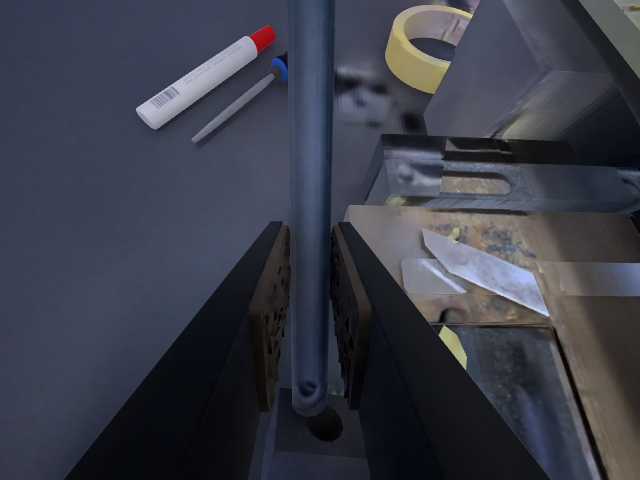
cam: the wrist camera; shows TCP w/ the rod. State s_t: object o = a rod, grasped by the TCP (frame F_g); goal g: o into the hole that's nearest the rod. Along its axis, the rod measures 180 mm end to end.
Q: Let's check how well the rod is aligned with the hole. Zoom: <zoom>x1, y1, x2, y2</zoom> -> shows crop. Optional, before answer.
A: <zoom>220, 280, 420, 480</zoom>
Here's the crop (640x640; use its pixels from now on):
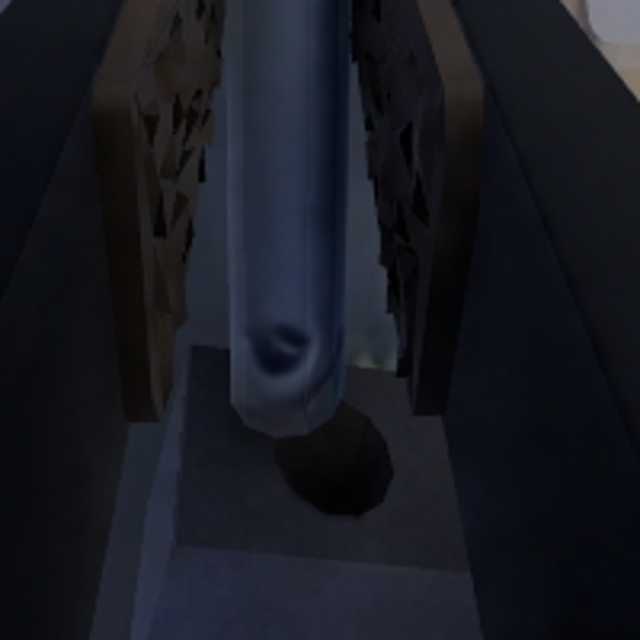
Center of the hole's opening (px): (332, 451)
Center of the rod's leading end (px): (286, 383)
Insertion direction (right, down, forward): [-0.25, 0.96, 0.15]
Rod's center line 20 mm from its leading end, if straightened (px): (327, 241)
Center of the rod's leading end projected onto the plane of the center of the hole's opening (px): (279, 408)
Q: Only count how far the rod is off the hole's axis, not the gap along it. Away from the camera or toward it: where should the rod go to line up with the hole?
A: Toward it
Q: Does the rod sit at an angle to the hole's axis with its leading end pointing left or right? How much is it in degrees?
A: 13 degrees right
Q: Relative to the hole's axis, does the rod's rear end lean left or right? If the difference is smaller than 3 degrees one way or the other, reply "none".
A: Left
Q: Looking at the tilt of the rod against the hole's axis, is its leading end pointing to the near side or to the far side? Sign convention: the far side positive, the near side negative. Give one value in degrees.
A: 5
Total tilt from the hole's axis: 14 degrees
